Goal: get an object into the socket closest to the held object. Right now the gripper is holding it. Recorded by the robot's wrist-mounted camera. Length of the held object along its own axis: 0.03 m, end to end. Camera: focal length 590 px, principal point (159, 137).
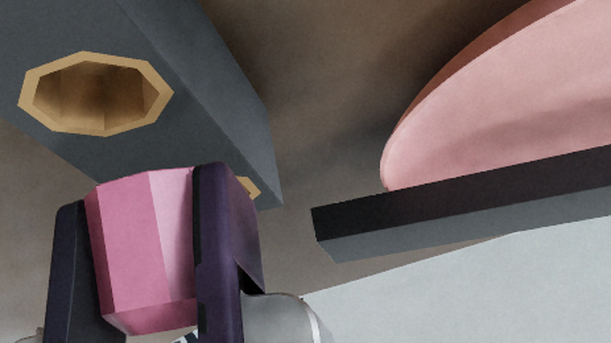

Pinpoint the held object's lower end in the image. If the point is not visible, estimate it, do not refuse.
(150, 185)
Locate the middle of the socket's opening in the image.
(95, 98)
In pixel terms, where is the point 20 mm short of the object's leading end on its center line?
(167, 278)
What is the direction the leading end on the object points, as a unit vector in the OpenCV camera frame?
[-0.18, -0.95, 0.28]
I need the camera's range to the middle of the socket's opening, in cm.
14.7 cm
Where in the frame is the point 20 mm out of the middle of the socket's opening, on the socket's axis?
(96, 171)
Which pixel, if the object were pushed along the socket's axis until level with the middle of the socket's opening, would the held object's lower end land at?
(144, 85)
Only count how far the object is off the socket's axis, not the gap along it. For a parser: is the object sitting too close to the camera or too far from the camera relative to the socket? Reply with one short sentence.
It is too close to the camera.
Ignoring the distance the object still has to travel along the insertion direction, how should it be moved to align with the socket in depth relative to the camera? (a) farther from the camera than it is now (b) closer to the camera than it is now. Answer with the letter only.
a
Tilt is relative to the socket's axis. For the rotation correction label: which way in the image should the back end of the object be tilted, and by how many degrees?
Left, 7°
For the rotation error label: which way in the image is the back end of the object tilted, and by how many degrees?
Right, 7°
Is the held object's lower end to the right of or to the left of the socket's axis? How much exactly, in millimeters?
12.0 mm right
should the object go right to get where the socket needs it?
no
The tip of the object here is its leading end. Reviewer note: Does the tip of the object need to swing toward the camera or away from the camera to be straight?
The tip needs to swing 12° away from the camera.
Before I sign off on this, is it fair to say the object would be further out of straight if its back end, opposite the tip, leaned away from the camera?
Yes
